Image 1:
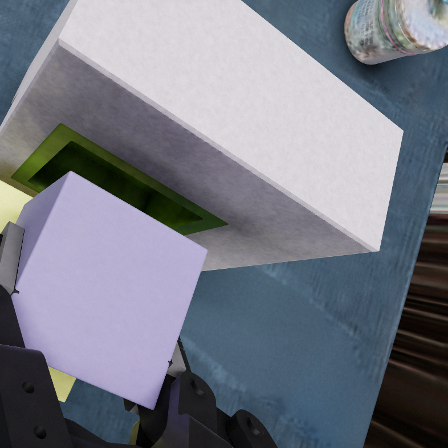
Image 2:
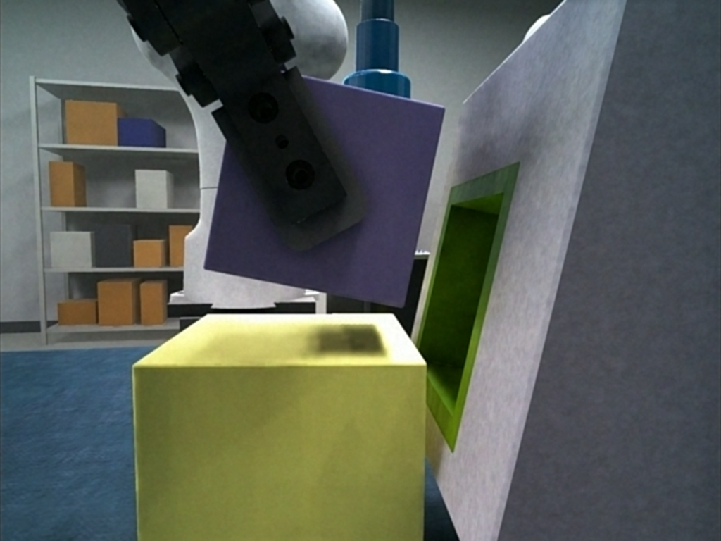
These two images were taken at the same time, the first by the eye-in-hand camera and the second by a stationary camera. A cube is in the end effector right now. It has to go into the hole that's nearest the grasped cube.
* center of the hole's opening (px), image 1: (107, 198)
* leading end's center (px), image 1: (108, 224)
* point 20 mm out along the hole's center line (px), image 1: (88, 243)
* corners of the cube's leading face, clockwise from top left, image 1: (24, 203), (70, 169), (209, 249), (134, 261)
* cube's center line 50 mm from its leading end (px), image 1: (48, 366)
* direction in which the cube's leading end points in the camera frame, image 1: [0.37, -0.88, 0.30]
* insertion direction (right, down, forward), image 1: [0.36, -0.88, 0.31]
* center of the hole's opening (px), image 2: (451, 292)
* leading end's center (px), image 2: (410, 212)
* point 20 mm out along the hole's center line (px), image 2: (385, 278)
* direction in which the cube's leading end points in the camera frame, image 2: [0.98, 0.19, 0.06]
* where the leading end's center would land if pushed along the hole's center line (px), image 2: (464, 224)
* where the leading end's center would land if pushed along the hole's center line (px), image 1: (125, 183)
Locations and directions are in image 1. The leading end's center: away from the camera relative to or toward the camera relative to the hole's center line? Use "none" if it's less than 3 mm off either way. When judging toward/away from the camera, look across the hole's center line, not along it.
toward
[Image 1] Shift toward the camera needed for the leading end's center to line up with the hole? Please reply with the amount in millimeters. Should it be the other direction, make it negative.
-20.2
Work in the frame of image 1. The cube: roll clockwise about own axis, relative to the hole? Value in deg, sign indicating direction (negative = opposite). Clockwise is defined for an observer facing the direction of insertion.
0.3
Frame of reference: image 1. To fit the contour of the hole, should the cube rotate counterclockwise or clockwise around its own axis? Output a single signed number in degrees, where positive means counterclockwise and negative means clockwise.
0.3
